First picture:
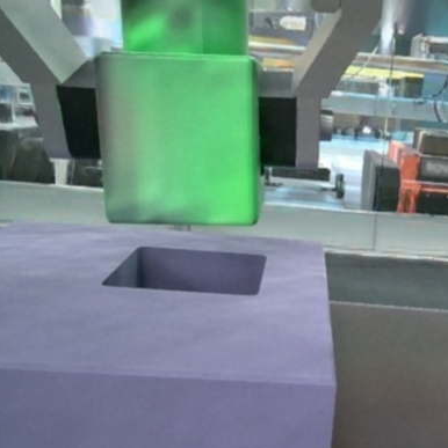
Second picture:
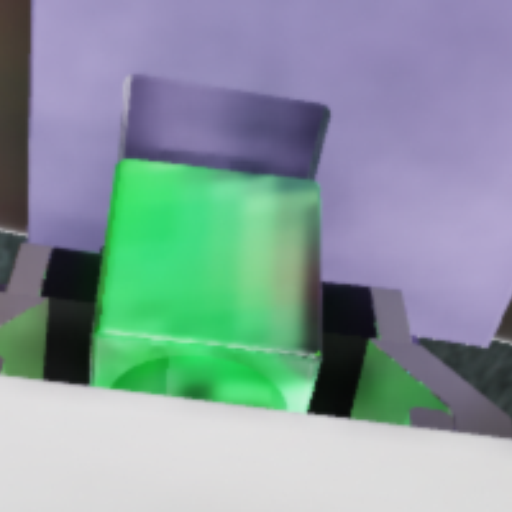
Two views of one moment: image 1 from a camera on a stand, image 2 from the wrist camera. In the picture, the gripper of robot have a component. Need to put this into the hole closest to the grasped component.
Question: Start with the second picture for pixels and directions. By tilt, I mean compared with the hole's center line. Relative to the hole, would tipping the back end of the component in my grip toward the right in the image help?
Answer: No
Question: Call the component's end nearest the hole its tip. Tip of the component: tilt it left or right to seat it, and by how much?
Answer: Right by 3.3°
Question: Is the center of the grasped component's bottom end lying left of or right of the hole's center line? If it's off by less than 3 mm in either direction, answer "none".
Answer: none
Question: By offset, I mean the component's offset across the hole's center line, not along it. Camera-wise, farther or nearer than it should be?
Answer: Farther
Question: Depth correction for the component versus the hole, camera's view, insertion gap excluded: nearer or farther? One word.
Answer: nearer
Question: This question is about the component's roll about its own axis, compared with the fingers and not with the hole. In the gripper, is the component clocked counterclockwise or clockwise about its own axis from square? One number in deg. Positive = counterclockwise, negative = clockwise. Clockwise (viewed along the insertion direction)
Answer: 0.7
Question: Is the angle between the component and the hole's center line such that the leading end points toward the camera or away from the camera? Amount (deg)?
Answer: 1.0° toward
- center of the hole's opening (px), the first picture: (192, 268)
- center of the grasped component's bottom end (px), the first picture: (193, 212)
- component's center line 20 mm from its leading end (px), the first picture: (190, 125)
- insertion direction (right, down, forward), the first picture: [-0.09, 0.95, 0.29]
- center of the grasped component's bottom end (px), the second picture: (209, 234)
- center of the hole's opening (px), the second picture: (216, 164)
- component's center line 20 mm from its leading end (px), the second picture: (202, 331)
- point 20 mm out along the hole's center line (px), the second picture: (203, 251)
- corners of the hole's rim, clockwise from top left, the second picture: (125, 72), (333, 104), (297, 246), (112, 217)
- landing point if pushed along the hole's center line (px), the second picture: (217, 179)
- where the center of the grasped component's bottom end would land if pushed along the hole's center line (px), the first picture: (192, 264)
